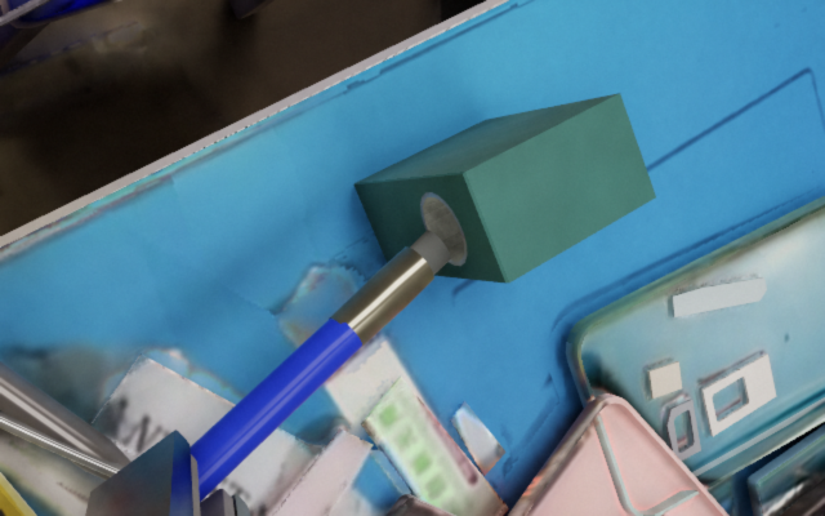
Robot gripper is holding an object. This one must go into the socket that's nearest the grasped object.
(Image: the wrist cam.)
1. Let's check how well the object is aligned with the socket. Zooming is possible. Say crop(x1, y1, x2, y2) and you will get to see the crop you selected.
crop(280, 130, 500, 350)
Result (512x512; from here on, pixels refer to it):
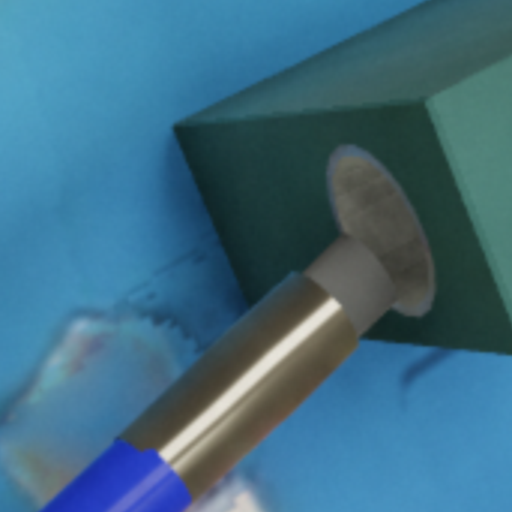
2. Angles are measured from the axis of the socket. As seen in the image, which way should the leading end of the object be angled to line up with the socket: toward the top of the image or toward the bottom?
bottom
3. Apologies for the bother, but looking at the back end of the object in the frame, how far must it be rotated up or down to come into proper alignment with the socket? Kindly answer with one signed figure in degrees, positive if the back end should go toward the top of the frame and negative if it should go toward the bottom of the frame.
+13.9°
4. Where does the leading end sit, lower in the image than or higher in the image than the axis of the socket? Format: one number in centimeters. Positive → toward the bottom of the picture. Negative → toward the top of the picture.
+0.2
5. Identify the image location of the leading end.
(368, 268)
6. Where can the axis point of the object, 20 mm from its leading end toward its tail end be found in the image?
(214, 415)
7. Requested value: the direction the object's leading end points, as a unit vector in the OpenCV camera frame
[0.69, -0.64, 0.33]
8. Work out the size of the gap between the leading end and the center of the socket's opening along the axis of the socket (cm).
0.3
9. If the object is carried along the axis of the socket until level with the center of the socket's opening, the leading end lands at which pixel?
(394, 254)
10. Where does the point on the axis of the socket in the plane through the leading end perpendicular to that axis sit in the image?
(353, 245)
